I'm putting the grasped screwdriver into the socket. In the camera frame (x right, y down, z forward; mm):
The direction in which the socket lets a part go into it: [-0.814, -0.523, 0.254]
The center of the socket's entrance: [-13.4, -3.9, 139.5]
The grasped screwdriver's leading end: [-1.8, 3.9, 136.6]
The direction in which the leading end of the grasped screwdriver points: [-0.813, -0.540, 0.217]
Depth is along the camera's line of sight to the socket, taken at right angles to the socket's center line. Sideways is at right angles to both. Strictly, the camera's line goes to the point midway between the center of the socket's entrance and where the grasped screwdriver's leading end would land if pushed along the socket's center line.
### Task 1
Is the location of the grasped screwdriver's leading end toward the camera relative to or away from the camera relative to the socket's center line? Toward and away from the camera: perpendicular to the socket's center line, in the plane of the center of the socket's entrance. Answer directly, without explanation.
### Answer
away

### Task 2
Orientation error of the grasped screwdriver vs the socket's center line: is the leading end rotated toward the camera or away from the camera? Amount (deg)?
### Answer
toward, 2 deg

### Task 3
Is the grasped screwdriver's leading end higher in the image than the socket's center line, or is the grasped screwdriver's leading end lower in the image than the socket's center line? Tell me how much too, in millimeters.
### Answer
lower, 0.3 mm

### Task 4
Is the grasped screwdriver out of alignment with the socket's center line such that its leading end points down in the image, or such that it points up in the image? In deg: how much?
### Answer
up, 1 deg
